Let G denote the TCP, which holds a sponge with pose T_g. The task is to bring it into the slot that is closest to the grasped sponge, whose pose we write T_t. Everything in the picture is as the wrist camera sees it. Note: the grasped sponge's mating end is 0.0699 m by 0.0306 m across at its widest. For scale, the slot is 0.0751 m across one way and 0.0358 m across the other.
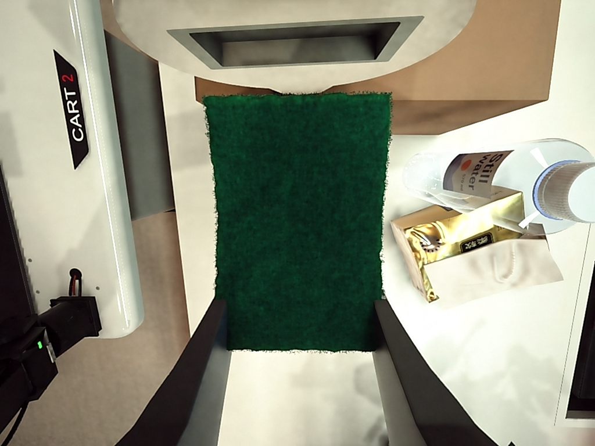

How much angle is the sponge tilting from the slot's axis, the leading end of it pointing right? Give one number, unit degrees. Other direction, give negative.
0.8
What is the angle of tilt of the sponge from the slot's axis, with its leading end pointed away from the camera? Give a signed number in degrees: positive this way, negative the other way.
3.2
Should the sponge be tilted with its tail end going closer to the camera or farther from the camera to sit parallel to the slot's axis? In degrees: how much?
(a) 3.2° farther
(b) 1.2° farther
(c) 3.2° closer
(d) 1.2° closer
a
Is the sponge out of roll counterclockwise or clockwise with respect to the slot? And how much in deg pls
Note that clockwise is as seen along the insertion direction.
Clockwise, 1.3°
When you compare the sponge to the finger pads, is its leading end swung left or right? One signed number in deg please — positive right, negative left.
0.3
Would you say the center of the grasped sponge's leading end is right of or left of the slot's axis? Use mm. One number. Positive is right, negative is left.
0
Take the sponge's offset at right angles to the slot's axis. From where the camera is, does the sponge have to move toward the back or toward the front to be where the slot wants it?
back
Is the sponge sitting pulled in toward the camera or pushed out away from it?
Pulled in toward the camera, 5 mm.
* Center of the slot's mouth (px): [295, 48]
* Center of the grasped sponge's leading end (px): [297, 102]
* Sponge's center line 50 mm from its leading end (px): [298, 223]
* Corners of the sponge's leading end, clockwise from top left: [199, 92], [393, 88], [373, 109], [223, 112]
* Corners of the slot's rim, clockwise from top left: [188, 32], [401, 21], [377, 59], [220, 67]
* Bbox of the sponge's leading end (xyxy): [199, 88, 393, 112]
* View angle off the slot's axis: 69.7°
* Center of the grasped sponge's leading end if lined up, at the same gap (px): [296, 104]
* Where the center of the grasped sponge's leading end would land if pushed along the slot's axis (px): [295, 42]
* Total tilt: 3.3°
